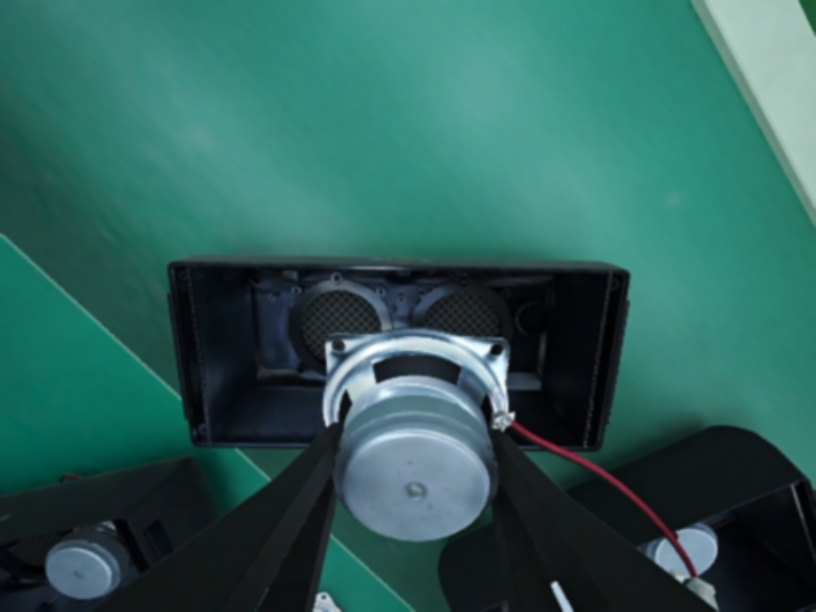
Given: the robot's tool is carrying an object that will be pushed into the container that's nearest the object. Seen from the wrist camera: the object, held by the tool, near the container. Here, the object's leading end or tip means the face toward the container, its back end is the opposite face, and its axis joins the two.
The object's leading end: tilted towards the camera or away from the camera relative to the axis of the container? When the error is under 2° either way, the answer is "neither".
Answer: Towards

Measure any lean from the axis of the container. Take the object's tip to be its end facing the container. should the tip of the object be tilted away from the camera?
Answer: yes

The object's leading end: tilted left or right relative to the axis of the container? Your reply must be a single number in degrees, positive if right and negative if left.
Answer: +1.8

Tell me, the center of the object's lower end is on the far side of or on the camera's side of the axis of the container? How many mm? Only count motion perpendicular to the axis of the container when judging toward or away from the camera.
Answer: 1.2 mm to the far side
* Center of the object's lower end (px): (415, 407)
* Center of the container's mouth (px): (399, 363)
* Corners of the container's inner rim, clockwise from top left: (186, 262), (610, 270), (583, 450), (209, 447)
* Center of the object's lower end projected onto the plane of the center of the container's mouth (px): (412, 365)
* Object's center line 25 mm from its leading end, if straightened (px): (417, 451)
